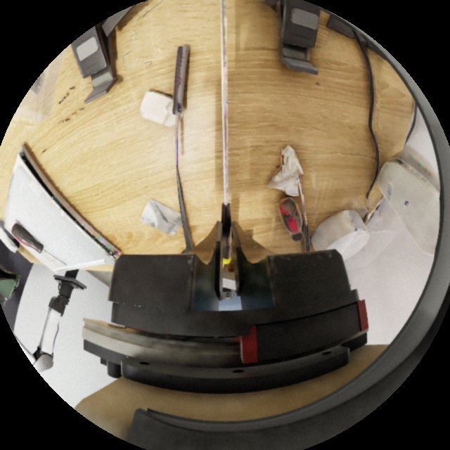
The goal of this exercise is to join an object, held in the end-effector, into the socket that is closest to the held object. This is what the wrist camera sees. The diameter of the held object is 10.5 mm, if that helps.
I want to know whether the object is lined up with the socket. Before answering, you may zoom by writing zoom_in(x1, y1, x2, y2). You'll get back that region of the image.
zoom_in(180, 220, 280, 320)
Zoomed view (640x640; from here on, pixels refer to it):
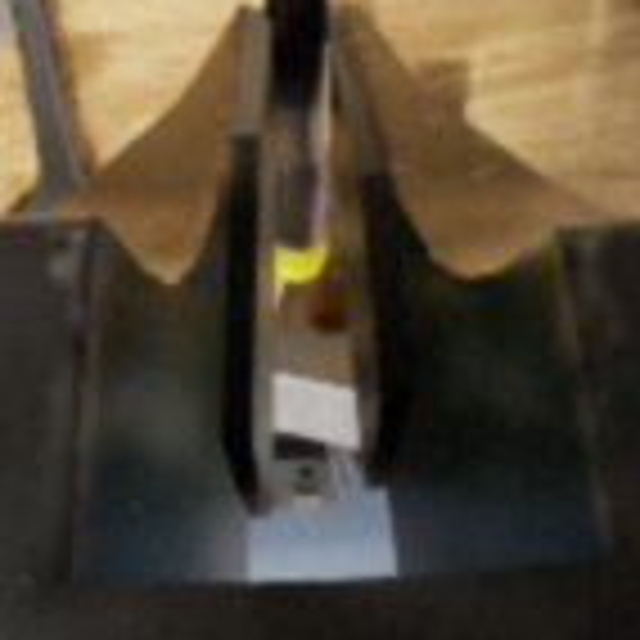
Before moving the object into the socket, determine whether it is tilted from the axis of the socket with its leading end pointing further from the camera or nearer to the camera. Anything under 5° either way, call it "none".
none
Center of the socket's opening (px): (332,304)
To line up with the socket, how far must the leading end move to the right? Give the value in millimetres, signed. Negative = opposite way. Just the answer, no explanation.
+6.2
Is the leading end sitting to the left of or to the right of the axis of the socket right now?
Left
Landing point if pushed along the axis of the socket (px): (298,277)
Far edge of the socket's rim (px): (331,277)
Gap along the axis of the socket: 6.2 mm
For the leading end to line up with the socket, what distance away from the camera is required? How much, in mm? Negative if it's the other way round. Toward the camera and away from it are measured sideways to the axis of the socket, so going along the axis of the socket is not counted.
-5.9
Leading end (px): (297,260)
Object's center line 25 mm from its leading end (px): (297,185)
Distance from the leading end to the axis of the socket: 8.6 mm
